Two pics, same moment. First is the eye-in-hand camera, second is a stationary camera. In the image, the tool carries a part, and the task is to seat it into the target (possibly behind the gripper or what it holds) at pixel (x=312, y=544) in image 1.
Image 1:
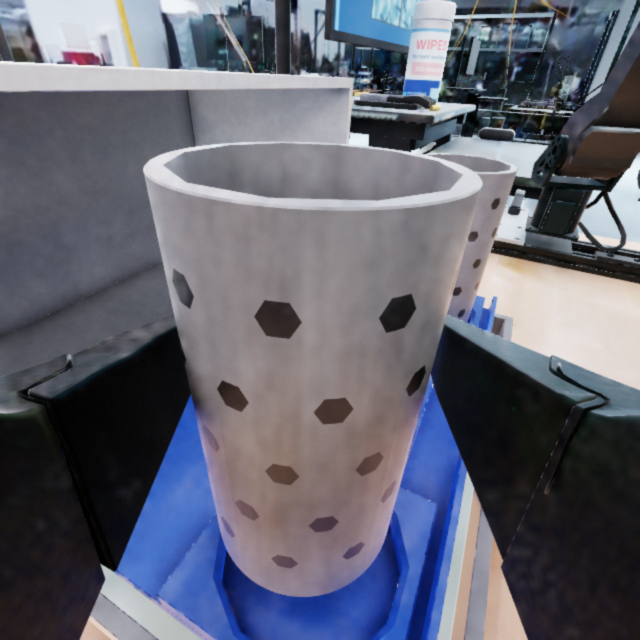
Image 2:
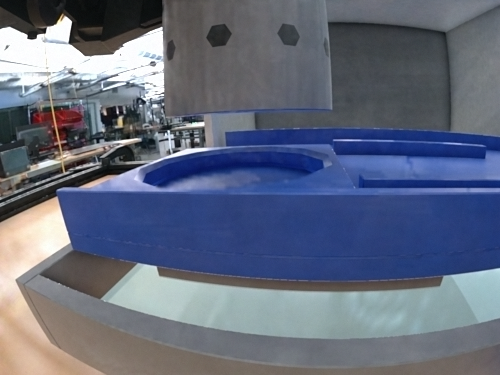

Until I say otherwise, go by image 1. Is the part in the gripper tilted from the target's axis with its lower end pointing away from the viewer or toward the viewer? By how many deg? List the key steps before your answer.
Lower end at (305, 497)
50 mm back along its center line: (308, 392)
If it were straight, that would be at (308, 395)
The difference has a component of 3.0 px away from the viewer
At about 2.72 px/mm, that's 3.0 / 2.72 = 1.1 mm
Its upper end leans asin(1.1 / 50) = 1° that way, so its lower end points toward the viewer
Final answer: 1 degree toward
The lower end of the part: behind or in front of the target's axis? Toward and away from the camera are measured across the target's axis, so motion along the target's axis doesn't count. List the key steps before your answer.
Image 1: lower end at (305, 497), target at (312, 544)
Image 2: lower end at (248, 111), target at (232, 160)
Let g be the gap along the axis, d the offset away from image 1's camera, and s the offset to the right in image 1
s ≈ -3.1 mm
In image 1 it looks 13.4 mm out along the axis: 0.4 g + 0.91 d + 0.02 s = 13.4
In image 2 it looks 16.8 mm out along the axis: 0.98 g + 0.03 d - 0.18 s = 16.8
Solving: g = 16.3 mm, d = 7.6 mm
Final answer: behind
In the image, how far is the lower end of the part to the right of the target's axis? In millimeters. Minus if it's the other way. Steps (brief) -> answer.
Lower end at (305, 497), target at (312, 544)
Gap along the axis ≈ 16.3 mm
Pushed straight in, it lands at (304, 521)
Its miss has a component of 8.6 px to the left
Scale that way ≈ 2.75 px/mm
Offset = 8.6 / 2.75 = 3.1 mm
Final answer: -3.1
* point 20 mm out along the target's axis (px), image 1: (313, 514)
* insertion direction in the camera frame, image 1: [-0.04, 0.83, 0.56]
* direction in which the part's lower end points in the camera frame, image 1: [-0.04, 0.84, 0.54]
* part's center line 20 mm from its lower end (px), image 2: (246, 57)
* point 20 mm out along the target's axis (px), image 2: (228, 102)
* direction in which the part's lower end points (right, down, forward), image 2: [0.04, 0.96, 0.28]
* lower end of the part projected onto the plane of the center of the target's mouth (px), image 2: (251, 156)
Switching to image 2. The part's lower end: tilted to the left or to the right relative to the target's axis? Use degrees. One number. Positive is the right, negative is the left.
-1
